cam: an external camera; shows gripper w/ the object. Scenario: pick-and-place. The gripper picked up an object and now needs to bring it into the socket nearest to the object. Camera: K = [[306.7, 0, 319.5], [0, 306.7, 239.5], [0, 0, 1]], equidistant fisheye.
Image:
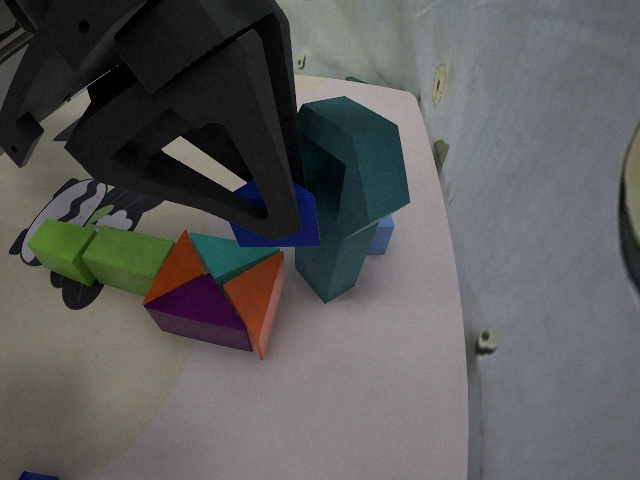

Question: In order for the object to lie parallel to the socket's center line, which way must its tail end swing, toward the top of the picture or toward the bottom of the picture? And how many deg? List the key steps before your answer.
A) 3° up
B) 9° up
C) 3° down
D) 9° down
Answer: Leading end at (297, 206)
20 mm back along its center line: (259, 231)
If it were straight, that would be at (255, 224)
The difference has a component of 8.0 px toward the bottom of the picture
At about 2.49 px/mm, that's 8.0 / 2.49 = 3.2 mm
Its tail end leans asin(3.2 / 20) = 9° that way, so its leading end points toward the top of the picture
=> B
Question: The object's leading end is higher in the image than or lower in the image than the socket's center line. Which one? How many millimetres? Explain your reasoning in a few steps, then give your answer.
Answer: Leading end at (297, 206), socket at (319, 177)
Gap along the axis ≈ 10.4 mm
Pushed straight in, it lands at (317, 198)
Its miss has a component of 18.4 px toward the bottom of the picture
Scale that way ≈ 2.33 px/mm
Offset = 18.4 / 2.33 = 7.9 mm
=> Lower, 7.9 mm
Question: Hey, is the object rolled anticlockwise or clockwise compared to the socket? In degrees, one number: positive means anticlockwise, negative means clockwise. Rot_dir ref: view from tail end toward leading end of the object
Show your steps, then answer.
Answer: Across its leading end, its midline runs from (279, 193) to (318, 222)
Matched to the socket, that would run from (278, 190) to (318, 224)
So it's rolled about 6° anticlockwise
=> 6
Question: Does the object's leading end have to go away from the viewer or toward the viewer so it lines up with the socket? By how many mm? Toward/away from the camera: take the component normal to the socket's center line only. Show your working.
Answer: Leading end at (297, 206), socket at (319, 177)
Gap along the axis ≈ 10.4 mm
Pushed straight in, it lands at (317, 198)
Its miss has a component of 9.4 px away from the viewer
Scale that way ≈ 1.17 px/mm
Offset = 9.4 / 1.17 = 8.0 mm
=> Toward, 8.0 mm
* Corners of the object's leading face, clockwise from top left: (272, 167), (314, 194), (321, 245), (284, 215)
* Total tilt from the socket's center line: 9°
